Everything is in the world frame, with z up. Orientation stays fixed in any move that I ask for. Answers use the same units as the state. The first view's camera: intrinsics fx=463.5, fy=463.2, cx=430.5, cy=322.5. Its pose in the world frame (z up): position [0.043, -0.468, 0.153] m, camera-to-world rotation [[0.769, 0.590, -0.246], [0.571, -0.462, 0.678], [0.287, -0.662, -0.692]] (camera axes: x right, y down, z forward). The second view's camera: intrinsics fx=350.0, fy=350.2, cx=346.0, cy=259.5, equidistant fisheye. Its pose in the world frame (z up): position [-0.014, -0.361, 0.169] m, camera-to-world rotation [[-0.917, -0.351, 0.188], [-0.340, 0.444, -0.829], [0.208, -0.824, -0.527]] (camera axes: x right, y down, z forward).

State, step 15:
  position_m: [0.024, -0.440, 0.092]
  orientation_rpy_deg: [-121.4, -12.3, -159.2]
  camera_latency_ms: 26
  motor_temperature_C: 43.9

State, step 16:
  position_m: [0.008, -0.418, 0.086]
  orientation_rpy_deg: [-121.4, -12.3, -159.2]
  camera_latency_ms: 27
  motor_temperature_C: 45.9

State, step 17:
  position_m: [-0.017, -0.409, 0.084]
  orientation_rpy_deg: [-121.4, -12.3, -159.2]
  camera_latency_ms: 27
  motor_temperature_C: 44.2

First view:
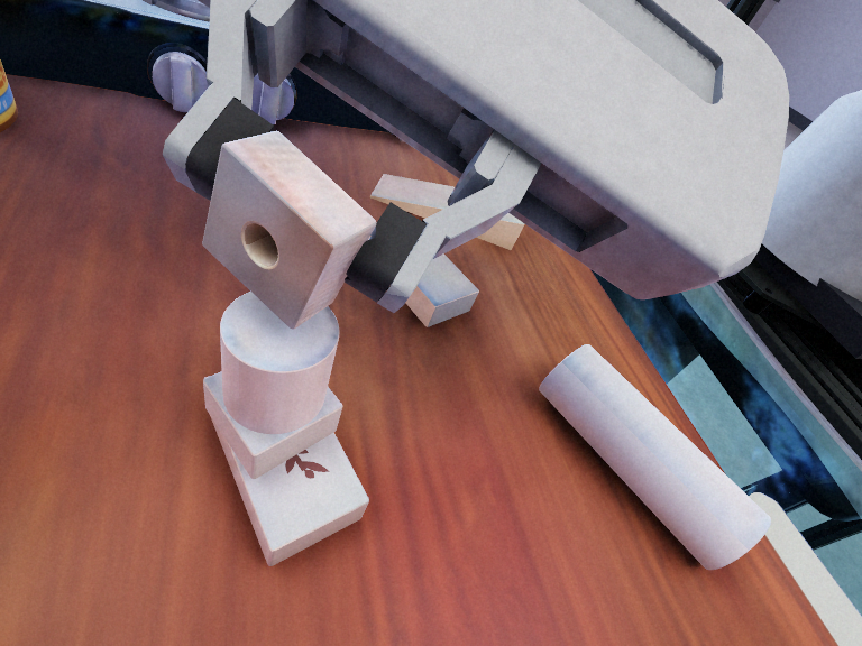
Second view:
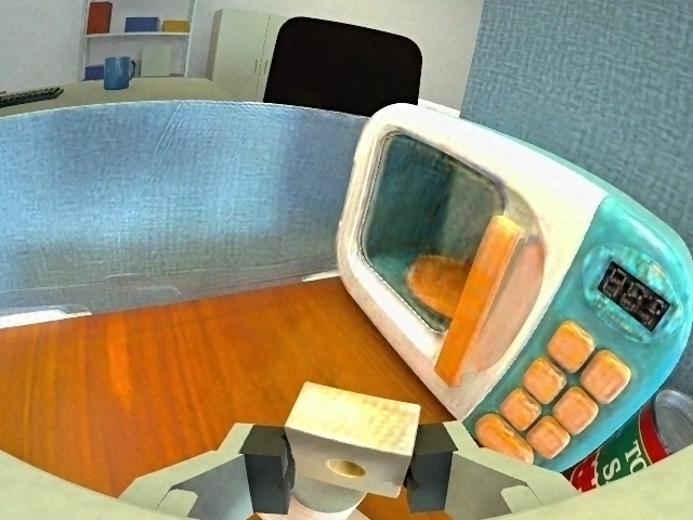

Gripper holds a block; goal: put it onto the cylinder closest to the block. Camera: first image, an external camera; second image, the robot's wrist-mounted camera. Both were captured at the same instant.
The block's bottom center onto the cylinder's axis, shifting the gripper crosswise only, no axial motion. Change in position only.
[0.006, 0.000, 0.000]
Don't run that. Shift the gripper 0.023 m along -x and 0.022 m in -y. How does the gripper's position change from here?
[-0.023, -0.022, 0.000]
